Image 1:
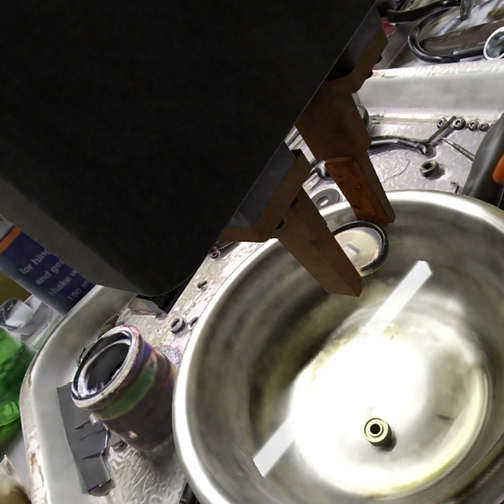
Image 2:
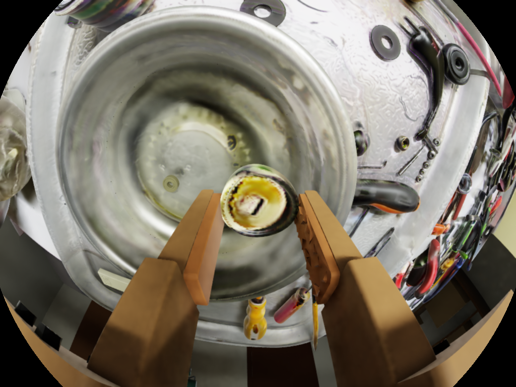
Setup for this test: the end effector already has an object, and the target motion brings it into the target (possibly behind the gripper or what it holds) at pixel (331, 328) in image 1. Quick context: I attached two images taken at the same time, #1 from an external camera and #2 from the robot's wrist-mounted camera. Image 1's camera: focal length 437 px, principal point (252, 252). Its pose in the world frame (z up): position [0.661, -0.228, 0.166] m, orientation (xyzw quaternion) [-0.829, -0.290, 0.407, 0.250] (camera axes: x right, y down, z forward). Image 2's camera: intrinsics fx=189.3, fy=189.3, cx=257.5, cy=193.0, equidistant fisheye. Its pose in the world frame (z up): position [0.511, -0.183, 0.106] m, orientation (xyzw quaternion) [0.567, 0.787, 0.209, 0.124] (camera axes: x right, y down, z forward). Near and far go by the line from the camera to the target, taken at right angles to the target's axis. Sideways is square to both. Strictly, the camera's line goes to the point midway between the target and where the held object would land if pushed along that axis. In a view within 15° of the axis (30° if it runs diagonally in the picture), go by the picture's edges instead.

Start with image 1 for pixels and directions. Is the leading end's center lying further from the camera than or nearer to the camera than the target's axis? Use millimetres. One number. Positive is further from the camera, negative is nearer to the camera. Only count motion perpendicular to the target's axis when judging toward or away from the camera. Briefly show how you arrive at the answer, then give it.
Image 1: leading end at (353, 253), target at (331, 328)
Image 2: leading end at (256, 200), target at (172, 205)
Let g be the gap along the axis, d the offset away from image 1's camera, and s the offset to the right in image 1
s ≈ 22.6 mm
In image 1 it looks 17.6 mm out along the axis: 0.68 g + 0.73 d - 0.08 s = 17.6
In image 2 it looks -16.3 mm out along the axis: 0.62 g - 0.78 d - 0.01 s = -16.3
Solving: g = 3.5 mm, d = 23.4 mm
=> 23.4
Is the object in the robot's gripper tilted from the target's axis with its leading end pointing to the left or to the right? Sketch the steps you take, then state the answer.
Leading end at (353, 253)
10 mm back along its center line: (345, 236)
If it were straight, that would be at (342, 236)
The difference has a component of 1.9 px to the right
At about 2.69 px/mm, that's 1.9 / 2.69 = 0.7 mm
Its tail end leans asin(0.7 / 10) = 4° that way, so its leading end points to the left
=> Left
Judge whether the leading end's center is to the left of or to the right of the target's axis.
Right
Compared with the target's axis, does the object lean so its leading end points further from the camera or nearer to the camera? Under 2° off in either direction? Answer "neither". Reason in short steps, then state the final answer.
Leading end at (353, 253)
10 mm back along its center line: (345, 236)
If it were straight, that would be at (342, 236)
The difference has a component of 2.0 px nearer to the camera
At about 1.66 px/mm, that's 2.0 / 1.66 = 1.2 mm
Its tail end leans asin(1.2 / 10) = 7° that way, so its leading end points further from the camera
=> Further
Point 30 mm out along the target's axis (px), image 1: (290, 276)
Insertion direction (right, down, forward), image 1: [0.53, 0.65, 0.54]
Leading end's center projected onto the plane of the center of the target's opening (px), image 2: (256, 195)
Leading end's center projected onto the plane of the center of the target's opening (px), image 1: (356, 258)
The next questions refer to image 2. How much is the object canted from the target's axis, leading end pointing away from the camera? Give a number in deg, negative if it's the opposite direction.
-8
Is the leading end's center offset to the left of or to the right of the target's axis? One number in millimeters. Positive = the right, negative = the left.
28.4
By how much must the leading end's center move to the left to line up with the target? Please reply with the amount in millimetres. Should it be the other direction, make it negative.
28.4
